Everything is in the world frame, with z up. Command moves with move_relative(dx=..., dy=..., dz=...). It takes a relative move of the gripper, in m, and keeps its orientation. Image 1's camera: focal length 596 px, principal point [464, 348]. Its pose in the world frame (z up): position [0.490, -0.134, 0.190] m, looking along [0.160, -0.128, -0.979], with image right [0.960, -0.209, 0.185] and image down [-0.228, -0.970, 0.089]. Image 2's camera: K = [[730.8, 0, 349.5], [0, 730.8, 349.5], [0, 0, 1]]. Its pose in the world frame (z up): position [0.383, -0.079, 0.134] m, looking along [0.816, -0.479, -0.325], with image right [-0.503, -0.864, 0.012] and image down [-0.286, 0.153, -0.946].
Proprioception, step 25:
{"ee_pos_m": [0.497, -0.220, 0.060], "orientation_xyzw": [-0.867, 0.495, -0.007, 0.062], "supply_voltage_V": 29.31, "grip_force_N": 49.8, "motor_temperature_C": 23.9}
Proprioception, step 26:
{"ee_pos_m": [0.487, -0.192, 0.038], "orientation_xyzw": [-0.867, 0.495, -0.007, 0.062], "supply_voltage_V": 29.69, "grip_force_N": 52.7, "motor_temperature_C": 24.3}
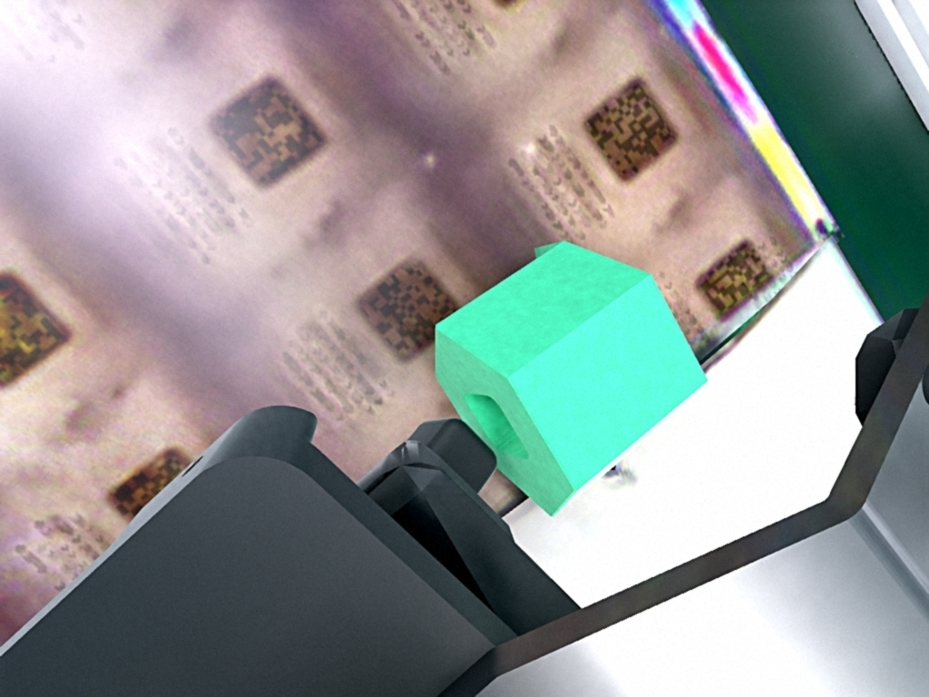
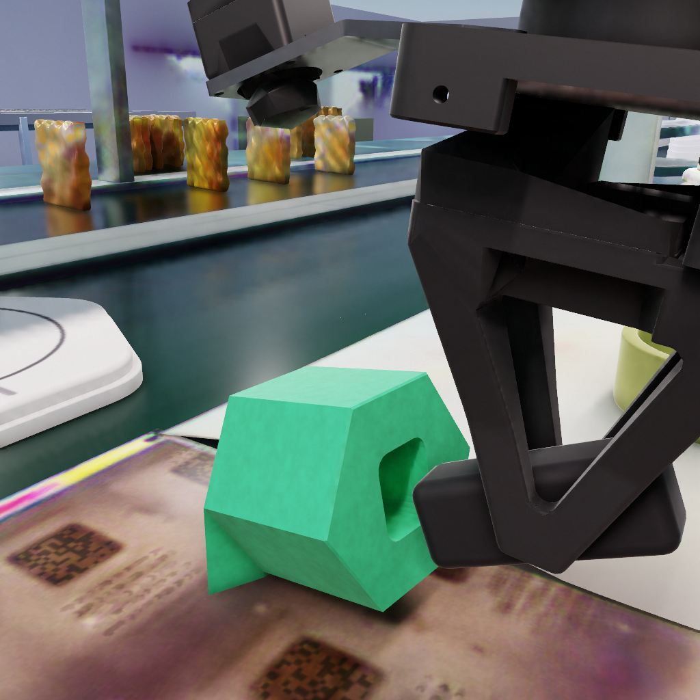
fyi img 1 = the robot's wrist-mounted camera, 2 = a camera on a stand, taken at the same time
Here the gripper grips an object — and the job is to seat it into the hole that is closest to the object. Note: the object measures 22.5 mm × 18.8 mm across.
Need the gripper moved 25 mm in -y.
move_relative(dx=0.000, dy=-0.025, dz=0.000)
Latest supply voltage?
29.69 V
